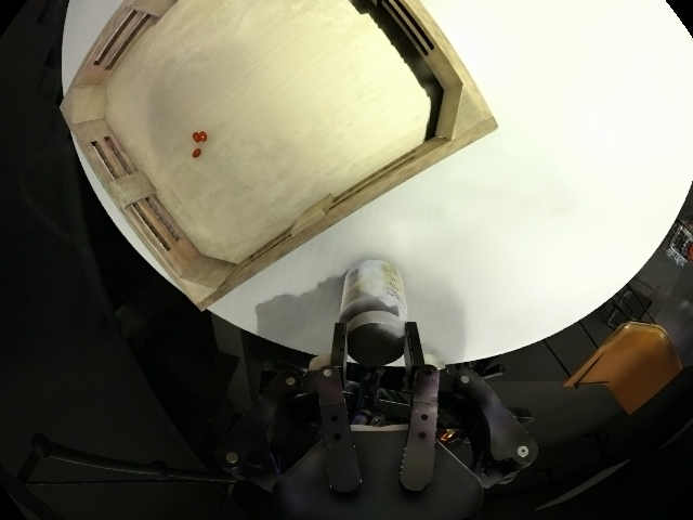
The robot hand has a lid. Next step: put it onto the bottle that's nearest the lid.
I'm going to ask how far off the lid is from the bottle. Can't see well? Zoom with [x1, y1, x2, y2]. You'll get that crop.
[280, 200, 450, 370]
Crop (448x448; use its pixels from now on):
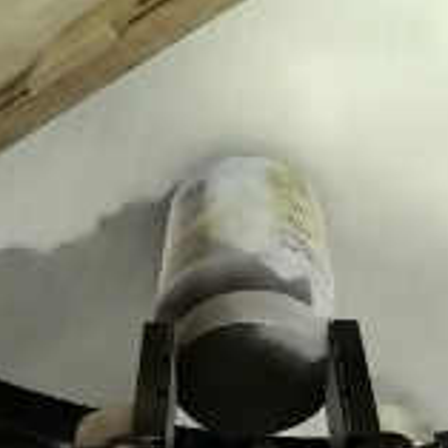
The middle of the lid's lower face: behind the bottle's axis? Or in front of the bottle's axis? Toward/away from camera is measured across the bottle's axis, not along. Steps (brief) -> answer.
Leading end at (251, 352), bottle at (246, 398)
Gap along the axis ≈ 5.3 mm
Pushed straight on, it lands at (251, 338)
Its miss has a component of 59.8 px toward the viewer
Scale that way ≈ 2.7 px/mm
Offset = 59.8 / 2.7 = 22.1 mm
So: In front
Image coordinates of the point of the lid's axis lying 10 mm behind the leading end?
(252, 380)
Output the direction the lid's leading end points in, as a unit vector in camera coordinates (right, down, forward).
[0.06, -0.47, 0.88]
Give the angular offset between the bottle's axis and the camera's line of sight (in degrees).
46°
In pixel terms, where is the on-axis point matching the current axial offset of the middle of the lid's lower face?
(246, 412)
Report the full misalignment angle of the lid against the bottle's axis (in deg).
1°
